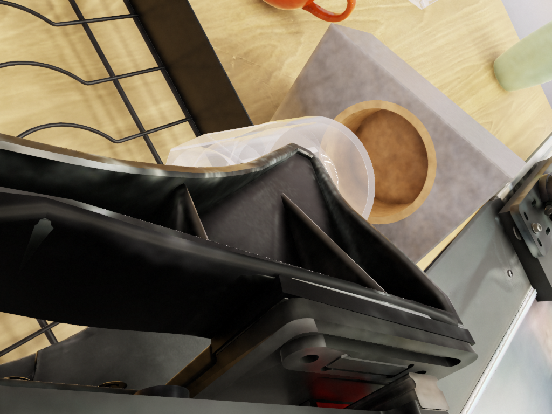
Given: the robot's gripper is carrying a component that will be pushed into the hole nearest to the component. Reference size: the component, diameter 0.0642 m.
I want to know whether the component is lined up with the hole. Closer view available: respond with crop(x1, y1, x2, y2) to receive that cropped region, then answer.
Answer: crop(200, 20, 510, 330)
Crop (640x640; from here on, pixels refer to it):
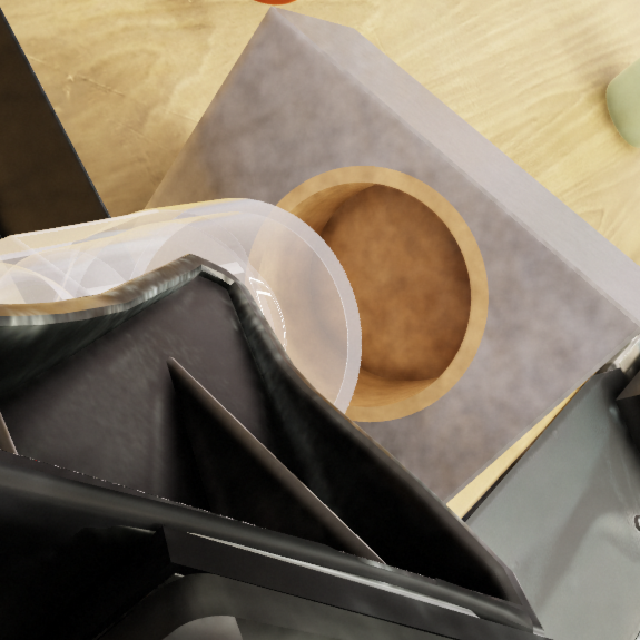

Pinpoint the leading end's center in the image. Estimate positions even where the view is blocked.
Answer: (231, 339)

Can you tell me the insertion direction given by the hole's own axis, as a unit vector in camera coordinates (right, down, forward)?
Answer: [0.58, -0.21, 0.79]

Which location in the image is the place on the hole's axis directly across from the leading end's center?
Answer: (240, 336)

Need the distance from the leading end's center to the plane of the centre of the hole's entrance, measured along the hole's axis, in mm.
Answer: 66 mm

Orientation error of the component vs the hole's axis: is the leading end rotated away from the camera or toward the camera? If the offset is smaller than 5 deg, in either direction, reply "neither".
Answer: neither

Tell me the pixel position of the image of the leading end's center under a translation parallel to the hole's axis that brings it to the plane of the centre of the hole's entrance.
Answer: (347, 300)

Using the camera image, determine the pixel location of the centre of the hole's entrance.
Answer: (356, 297)

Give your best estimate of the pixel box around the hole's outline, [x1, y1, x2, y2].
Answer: [257, 182, 471, 406]

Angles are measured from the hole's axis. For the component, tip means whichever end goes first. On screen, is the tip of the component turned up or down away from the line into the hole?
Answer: down

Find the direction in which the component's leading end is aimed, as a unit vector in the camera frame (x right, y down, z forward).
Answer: [0.58, -0.13, 0.80]

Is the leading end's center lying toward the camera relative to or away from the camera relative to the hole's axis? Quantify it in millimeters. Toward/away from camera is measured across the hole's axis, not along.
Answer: away, 3 mm

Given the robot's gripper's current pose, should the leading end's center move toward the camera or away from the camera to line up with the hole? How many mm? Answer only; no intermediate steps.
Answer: toward, 3 mm

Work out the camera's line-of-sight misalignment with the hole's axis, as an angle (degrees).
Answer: 24 deg

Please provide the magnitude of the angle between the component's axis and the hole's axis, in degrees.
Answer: 5 deg
